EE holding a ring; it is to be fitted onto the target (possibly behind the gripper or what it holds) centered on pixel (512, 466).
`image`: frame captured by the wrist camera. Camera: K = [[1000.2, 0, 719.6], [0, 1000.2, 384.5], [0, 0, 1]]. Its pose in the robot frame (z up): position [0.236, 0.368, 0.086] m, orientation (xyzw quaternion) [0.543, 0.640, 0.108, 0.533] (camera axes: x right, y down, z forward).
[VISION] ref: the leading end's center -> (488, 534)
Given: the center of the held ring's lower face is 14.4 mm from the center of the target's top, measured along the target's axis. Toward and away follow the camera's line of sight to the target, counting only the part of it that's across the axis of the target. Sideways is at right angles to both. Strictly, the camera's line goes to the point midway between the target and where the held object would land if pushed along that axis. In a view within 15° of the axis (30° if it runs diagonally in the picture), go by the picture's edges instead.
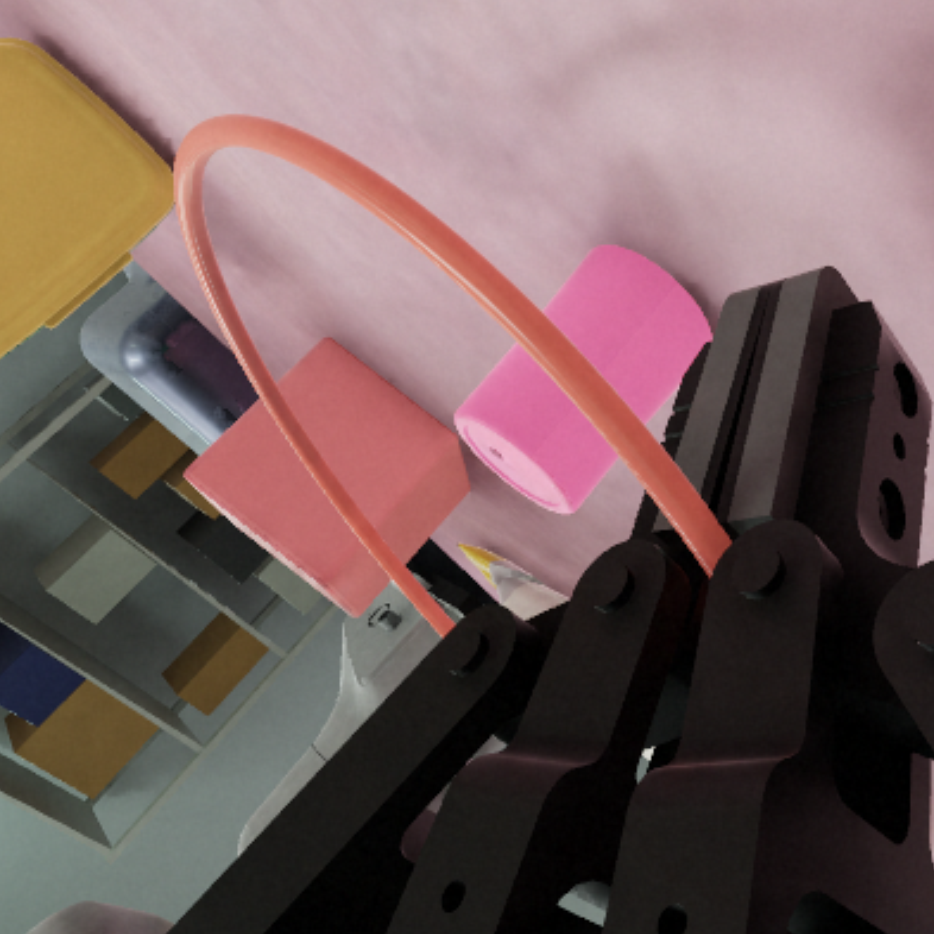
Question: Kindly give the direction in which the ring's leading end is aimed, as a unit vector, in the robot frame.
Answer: [0.17, 0.09, -0.98]

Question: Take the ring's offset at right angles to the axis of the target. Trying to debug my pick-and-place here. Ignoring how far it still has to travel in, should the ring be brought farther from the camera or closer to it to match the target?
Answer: Farther

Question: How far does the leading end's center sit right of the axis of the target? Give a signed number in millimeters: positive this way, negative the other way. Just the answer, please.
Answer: +4.5

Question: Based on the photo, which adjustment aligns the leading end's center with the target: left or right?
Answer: left

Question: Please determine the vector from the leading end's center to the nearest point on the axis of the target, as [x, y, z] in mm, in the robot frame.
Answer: [9.5, -12.0, 0.0]

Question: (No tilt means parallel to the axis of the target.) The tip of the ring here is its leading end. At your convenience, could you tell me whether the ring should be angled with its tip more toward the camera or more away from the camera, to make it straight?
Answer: Toward

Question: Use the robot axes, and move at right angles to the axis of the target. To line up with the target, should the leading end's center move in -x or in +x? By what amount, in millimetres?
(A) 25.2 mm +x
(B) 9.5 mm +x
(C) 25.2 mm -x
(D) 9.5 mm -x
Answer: B
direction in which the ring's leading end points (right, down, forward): [0.65, -0.57, 0.50]
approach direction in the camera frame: [0.56, -0.72, 0.41]
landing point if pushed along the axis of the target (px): (545, 467)
